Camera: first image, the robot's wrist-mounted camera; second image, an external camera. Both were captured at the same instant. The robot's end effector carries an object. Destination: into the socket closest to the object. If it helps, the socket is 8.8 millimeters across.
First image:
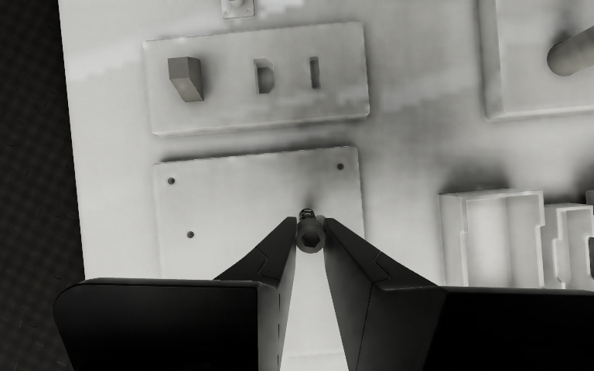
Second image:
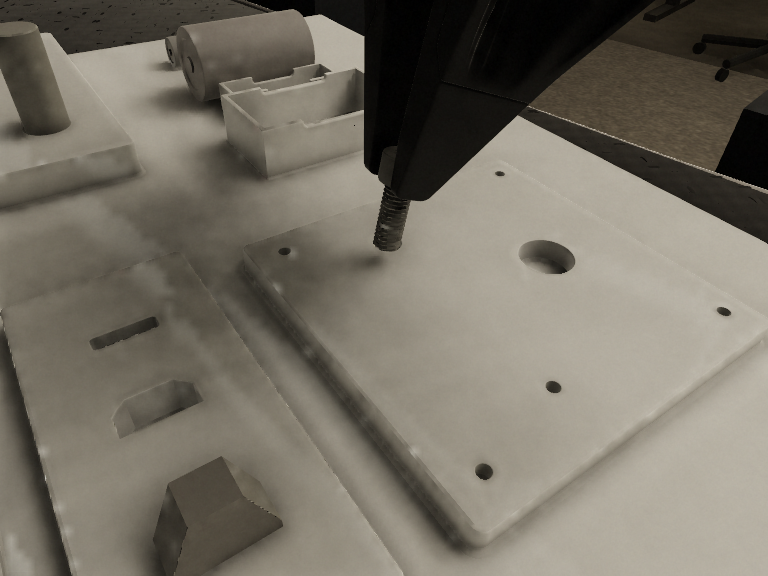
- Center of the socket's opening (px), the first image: (320, 223)
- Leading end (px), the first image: (306, 215)
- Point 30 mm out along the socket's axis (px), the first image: (325, 235)
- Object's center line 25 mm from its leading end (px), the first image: (310, 235)
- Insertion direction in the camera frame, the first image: [0.01, -0.01, 1.00]
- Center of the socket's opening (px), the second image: (387, 242)
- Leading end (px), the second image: (386, 245)
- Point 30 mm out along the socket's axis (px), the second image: (391, 156)
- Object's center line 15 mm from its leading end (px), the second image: (396, 199)
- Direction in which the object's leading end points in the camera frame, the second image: [-0.19, 0.82, 0.53]
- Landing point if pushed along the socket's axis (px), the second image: (385, 259)
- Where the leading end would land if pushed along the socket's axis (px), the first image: (306, 214)
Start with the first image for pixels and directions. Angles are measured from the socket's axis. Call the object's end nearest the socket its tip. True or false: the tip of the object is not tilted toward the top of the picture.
False
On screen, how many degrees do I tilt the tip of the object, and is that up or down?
12°, down
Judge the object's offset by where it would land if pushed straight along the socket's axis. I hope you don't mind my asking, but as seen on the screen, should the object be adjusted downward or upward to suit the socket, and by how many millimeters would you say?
Downward, 5 mm
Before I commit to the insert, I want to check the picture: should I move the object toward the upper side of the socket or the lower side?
Move it toward the lower side in the picture.
